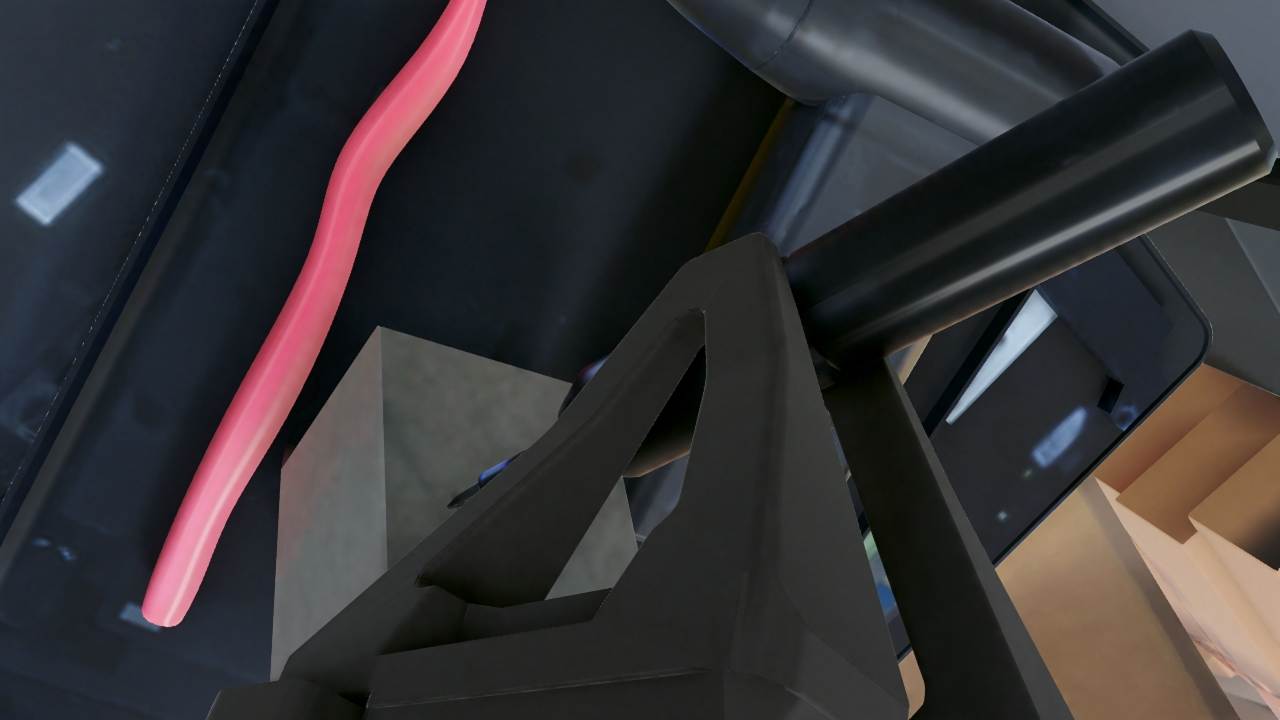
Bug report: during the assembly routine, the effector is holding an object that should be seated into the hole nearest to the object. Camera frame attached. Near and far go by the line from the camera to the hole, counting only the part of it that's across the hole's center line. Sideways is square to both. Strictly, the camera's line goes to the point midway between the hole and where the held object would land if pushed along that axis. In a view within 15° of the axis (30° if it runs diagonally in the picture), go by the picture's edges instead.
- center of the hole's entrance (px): (466, 500)
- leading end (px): (448, 506)
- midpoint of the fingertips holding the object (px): (780, 293)
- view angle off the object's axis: 47°
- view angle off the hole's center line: 45°
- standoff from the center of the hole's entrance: 1.5 mm
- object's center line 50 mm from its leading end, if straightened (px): (608, 322)
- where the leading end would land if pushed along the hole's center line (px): (444, 511)

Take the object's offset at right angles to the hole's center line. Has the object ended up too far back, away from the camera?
No

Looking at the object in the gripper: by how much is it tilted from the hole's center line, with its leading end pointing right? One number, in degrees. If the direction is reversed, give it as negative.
-16

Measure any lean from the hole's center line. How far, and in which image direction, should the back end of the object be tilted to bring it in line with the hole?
16° to the left
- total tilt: 16°
